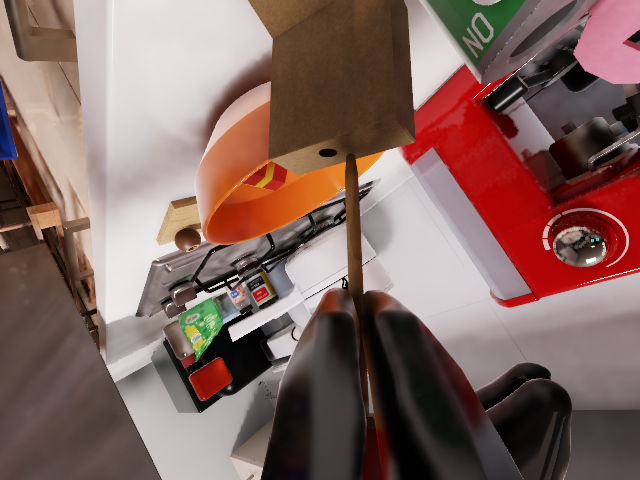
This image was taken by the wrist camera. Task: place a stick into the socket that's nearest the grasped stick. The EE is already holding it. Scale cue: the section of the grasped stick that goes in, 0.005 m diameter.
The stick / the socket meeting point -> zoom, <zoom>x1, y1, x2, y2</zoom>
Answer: <zoom>310, 120, 410, 220</zoom>
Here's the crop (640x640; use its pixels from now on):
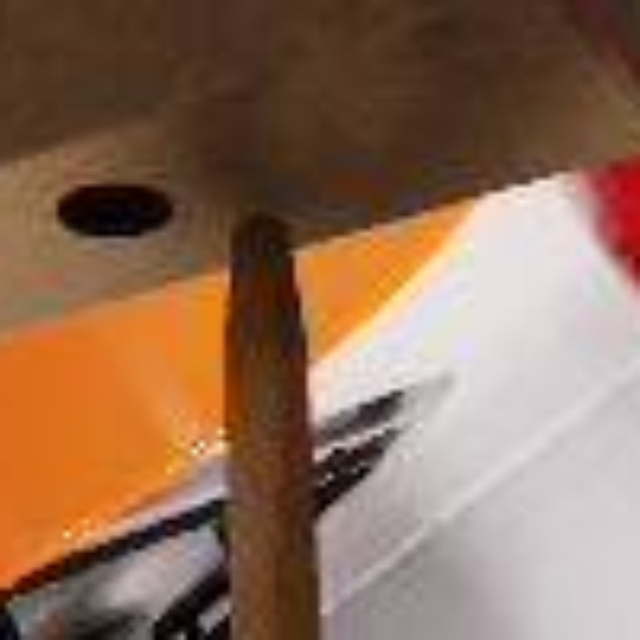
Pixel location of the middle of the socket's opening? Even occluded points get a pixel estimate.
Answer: (114, 211)
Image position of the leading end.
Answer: (260, 218)
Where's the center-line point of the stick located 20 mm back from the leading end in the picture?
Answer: (272, 536)
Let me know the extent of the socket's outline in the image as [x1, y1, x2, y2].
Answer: [54, 182, 174, 238]
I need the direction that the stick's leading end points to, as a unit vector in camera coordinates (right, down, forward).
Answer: [-0.01, -0.96, 0.27]
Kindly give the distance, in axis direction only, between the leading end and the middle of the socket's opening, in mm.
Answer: 1 mm
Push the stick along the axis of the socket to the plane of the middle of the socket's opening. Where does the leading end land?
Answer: (259, 202)
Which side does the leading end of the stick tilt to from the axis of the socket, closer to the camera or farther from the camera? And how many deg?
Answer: farther, 4 deg
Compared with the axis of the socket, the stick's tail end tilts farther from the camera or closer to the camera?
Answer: closer
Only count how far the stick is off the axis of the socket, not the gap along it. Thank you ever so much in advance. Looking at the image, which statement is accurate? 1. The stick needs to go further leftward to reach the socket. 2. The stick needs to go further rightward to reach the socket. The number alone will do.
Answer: 1
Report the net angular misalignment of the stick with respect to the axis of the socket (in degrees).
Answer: 4 deg
